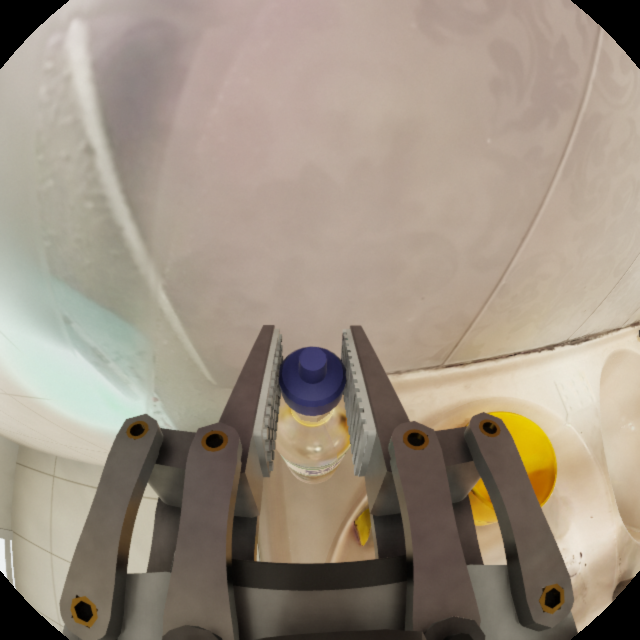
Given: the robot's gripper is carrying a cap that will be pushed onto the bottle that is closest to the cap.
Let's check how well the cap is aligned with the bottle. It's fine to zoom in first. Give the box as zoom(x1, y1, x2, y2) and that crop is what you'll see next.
zoom(240, 340, 380, 480)
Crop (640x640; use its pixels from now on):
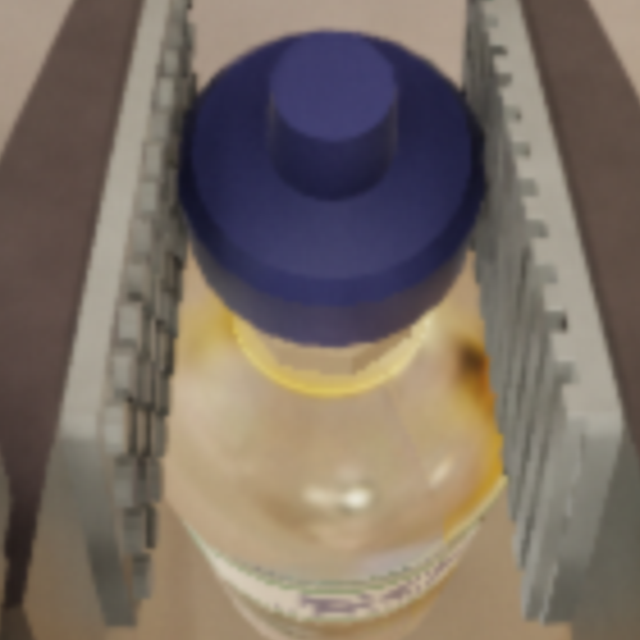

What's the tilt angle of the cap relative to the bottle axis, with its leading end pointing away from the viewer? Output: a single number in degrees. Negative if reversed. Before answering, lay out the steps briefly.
Leading end at (330, 211)
20 mm back along its center line: (332, 98)
If it were straight, that would be at (329, 99)
The difference has a component of 0.7 px away from the viewer
At about 11.94 px/mm, that's 0.7 / 11.94 = 0.1 mm
Its top leans asin(0.1 / 20) = 0° that way
Answer: 0

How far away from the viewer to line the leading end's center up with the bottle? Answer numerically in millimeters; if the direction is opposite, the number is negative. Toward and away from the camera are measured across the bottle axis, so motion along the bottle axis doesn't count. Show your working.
Leading end at (330, 211), bottle at (330, 269)
Gap along the axis ≈ 22.8 mm
Pushed straight on, it lands at (331, 302)
Its miss has a component of 33.0 px toward the viewer
Scale that way ≈ 8.98 px/mm
Offset = 33.0 / 8.98 = 3.7 mm
Answer: 3.7

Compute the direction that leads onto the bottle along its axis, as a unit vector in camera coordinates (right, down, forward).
[-0.02, 0.61, 0.79]

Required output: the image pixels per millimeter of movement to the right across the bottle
9.7

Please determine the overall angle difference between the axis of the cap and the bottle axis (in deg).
1
